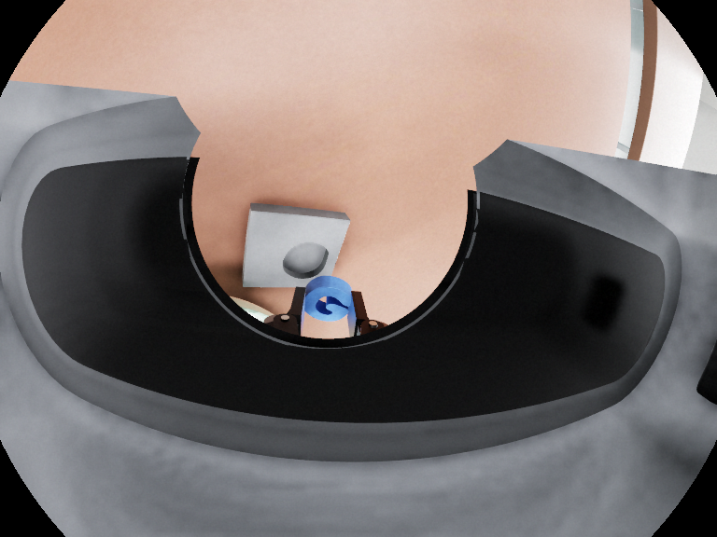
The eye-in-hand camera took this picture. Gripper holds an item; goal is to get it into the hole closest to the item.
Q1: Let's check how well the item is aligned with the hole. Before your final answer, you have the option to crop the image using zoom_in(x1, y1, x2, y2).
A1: zoom_in(280, 240, 390, 350)
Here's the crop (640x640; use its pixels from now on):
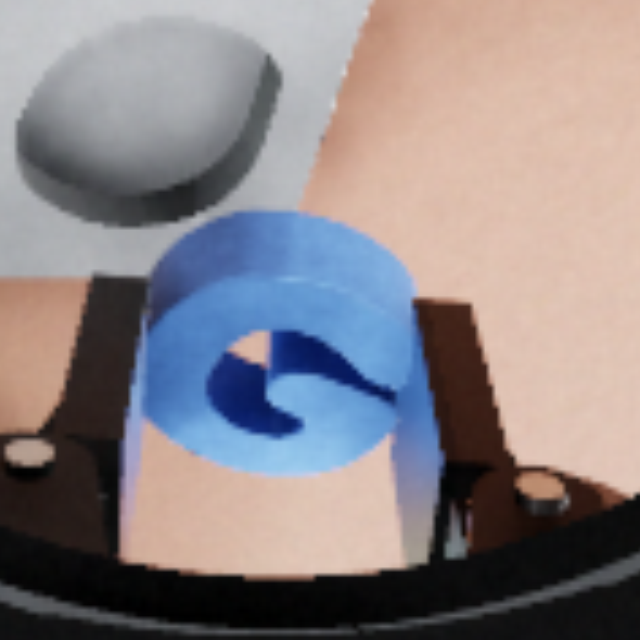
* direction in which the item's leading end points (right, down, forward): [-0.07, -0.60, 0.79]
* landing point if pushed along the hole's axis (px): (203, 128)
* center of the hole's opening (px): (150, 123)
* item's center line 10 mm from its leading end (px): (276, 368)
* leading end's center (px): (277, 308)
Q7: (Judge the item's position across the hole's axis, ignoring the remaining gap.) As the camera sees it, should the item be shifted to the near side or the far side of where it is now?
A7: the near side
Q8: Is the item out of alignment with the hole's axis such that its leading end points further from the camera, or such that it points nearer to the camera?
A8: further
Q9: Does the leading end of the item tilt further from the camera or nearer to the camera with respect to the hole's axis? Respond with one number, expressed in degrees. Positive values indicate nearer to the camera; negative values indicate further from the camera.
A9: -8
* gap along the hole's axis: 3.47 cm
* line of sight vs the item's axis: 42°
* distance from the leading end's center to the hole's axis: 0.74 cm
